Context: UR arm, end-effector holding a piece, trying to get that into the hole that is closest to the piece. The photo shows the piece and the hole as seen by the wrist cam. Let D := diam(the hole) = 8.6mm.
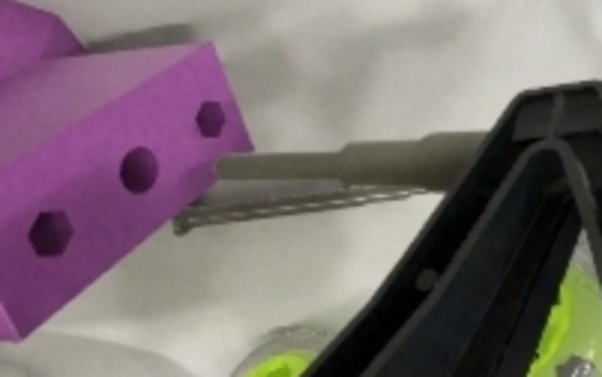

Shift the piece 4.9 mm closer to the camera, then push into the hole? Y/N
No. That move goes the wrong way. Move the piece 4.9 mm farther from the camera. Then slide it straight in.
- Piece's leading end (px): (211, 168)
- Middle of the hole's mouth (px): (139, 170)
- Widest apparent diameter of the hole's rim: 47 px
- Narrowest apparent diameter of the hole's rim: 38 px
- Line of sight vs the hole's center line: 41°
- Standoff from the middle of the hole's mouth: 22.7 mm
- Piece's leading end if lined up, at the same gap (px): (232, 167)
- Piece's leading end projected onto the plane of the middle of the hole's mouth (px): (117, 170)
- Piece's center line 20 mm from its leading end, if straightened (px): (305, 165)
